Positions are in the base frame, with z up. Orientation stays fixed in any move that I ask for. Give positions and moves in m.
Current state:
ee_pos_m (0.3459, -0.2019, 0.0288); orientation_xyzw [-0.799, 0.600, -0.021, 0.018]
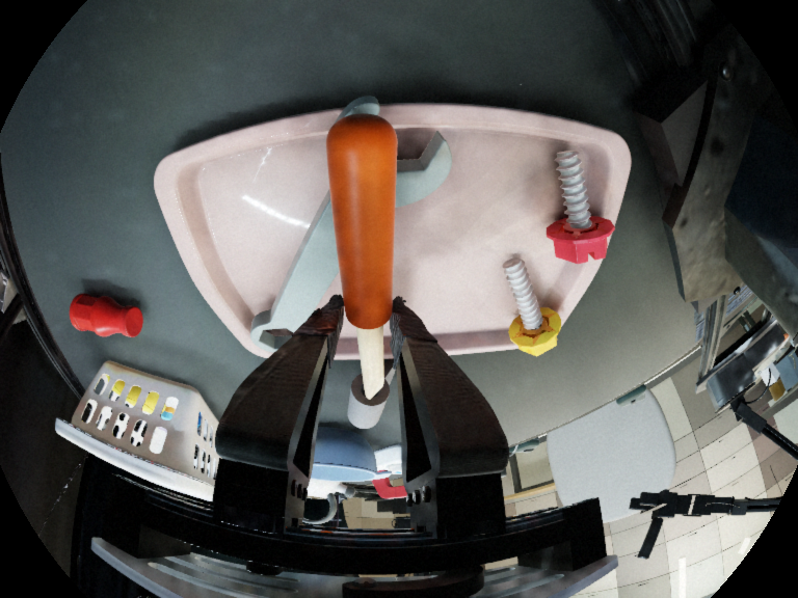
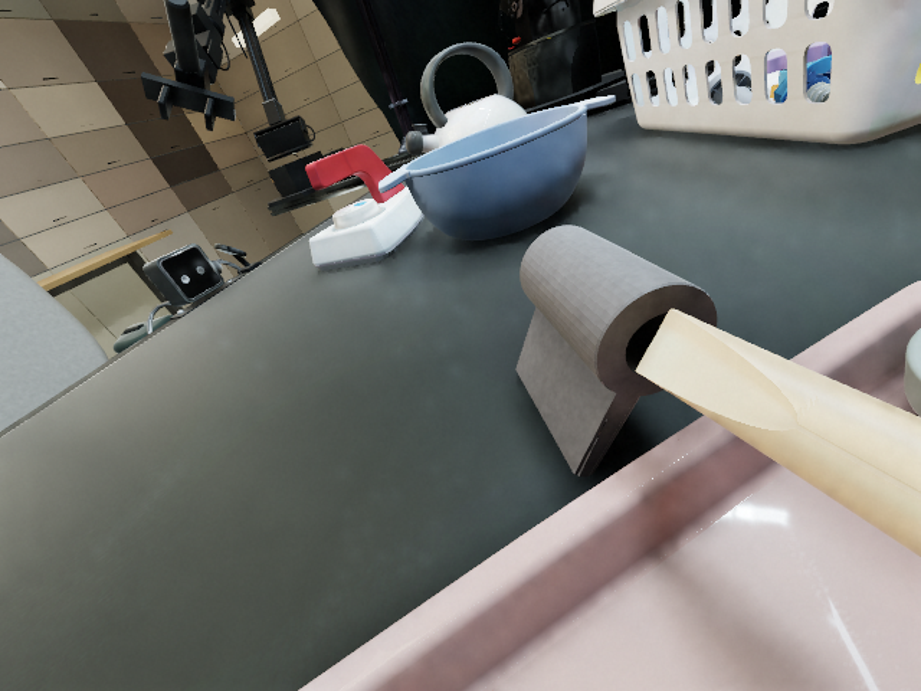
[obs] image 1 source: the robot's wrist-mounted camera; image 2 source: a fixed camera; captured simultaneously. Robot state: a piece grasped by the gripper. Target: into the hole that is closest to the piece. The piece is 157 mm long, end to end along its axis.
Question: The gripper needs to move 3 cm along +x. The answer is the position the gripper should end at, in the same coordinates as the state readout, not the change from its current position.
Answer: (0.3759, -0.2019, 0.0288)
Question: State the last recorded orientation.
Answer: [-0.799, 0.600, -0.021, 0.018]
